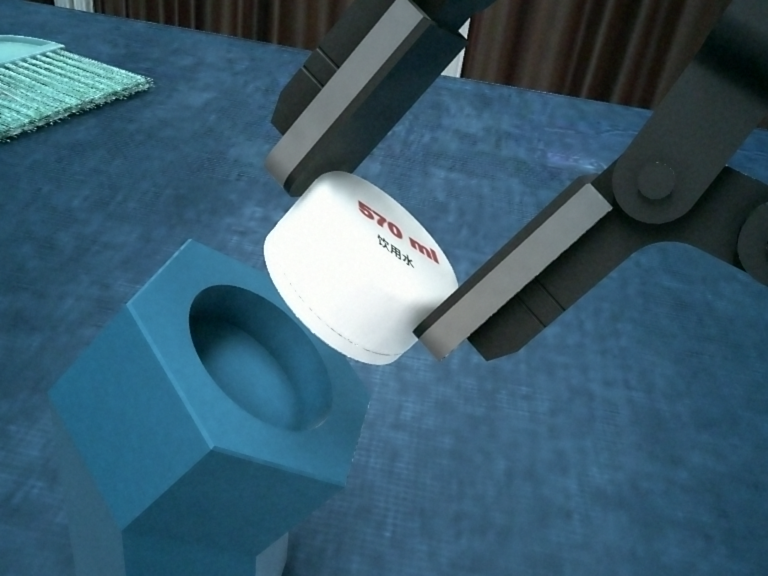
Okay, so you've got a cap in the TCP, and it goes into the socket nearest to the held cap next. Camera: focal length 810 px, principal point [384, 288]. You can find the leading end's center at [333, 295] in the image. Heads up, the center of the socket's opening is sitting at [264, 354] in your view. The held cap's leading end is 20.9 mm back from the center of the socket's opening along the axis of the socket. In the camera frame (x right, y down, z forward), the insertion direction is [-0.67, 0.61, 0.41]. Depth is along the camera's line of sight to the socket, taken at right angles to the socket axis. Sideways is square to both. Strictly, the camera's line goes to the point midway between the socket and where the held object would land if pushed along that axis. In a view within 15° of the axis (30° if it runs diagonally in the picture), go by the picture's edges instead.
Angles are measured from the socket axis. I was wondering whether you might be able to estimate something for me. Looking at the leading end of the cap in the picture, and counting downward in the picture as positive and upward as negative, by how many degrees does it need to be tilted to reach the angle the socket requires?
-1.8°

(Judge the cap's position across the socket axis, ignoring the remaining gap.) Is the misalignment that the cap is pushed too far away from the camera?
No

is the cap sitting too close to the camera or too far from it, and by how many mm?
too close to the camera, 1.7 mm

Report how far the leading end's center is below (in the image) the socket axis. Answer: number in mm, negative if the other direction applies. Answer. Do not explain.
0.8

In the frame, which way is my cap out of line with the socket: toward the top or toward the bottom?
bottom
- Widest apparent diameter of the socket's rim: 180 px
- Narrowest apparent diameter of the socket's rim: 100 px
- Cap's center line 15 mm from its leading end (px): [387, 241]
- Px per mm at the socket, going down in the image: 5.1
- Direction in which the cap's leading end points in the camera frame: [-0.66, 0.64, 0.40]
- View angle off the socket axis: 56.3°
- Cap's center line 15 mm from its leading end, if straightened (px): [389, 243]
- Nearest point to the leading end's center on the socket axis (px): [333, 289]
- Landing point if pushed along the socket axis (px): [264, 361]
